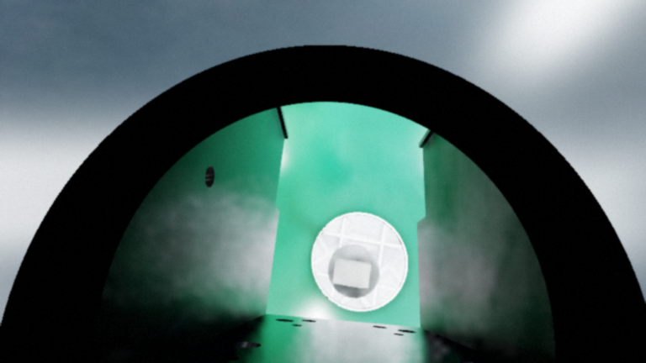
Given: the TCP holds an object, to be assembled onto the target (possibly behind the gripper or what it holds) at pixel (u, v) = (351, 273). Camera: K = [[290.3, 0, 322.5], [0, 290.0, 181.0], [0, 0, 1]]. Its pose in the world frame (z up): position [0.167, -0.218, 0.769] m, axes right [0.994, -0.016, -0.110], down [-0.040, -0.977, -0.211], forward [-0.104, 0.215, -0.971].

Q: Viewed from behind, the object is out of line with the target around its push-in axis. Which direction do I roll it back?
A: Clockwise
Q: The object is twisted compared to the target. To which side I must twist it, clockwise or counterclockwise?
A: Clockwise
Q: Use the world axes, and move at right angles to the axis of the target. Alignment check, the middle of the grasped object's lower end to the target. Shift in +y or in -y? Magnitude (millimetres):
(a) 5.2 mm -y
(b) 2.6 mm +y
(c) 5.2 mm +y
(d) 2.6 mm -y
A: a
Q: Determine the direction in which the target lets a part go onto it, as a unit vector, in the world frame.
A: [0.00, 0.00, -1.00]
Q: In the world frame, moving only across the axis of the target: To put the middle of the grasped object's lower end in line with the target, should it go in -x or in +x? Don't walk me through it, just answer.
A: +x
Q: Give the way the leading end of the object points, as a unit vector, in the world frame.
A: [-0.11, -0.14, -0.98]
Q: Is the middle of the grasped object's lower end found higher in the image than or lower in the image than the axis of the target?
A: Higher
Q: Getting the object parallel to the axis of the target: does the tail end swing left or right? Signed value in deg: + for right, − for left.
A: -6.0
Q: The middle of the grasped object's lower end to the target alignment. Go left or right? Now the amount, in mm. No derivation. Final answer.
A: 2.1 mm right
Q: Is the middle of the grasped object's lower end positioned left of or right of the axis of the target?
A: Left
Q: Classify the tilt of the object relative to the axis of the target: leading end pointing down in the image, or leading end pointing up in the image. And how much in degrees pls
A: 8.0° down
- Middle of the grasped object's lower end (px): [345, 268]
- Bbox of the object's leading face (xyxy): [259, 211, 425, 333]
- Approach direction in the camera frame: [0.11, 0.21, 0.97]
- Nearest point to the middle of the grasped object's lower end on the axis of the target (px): [350, 282]
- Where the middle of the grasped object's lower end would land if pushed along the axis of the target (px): [347, 263]
